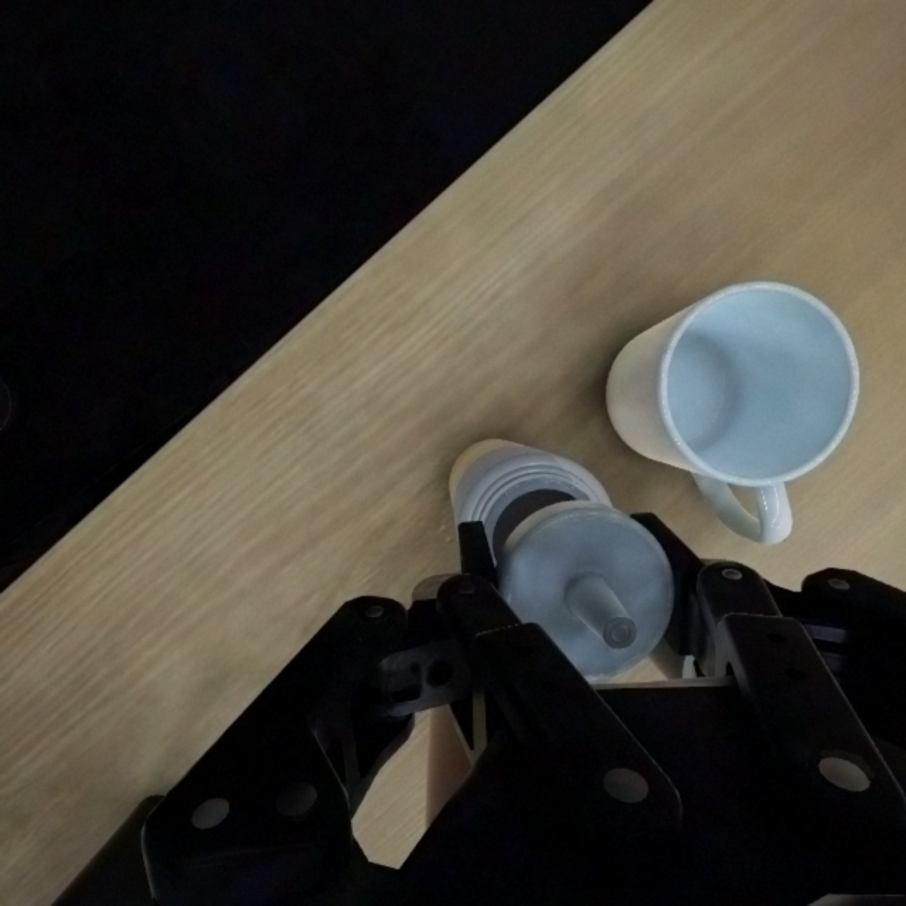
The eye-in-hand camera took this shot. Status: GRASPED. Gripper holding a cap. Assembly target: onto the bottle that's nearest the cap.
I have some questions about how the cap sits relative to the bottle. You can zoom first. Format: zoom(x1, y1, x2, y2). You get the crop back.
zoom(450, 420, 740, 710)
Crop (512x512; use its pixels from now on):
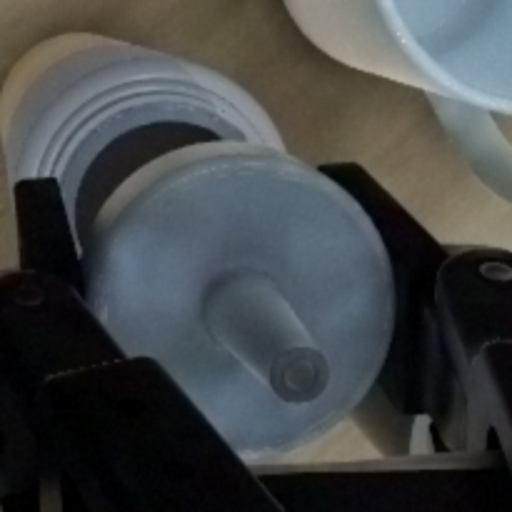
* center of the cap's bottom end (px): x=223, y=286
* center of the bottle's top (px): x=169, y=215
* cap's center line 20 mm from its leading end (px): x=264, y=333
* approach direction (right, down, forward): [-0.03, -0.06, 1.00]
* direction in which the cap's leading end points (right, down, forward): [-0.03, -0.06, 1.00]
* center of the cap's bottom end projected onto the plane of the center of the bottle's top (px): x=187, y=243
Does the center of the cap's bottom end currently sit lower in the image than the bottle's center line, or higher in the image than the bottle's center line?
lower
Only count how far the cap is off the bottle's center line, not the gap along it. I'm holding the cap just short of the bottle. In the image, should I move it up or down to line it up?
up
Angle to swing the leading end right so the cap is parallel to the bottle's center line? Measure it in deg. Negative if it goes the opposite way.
0.3
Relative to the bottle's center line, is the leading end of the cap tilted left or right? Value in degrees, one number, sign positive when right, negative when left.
-0.3
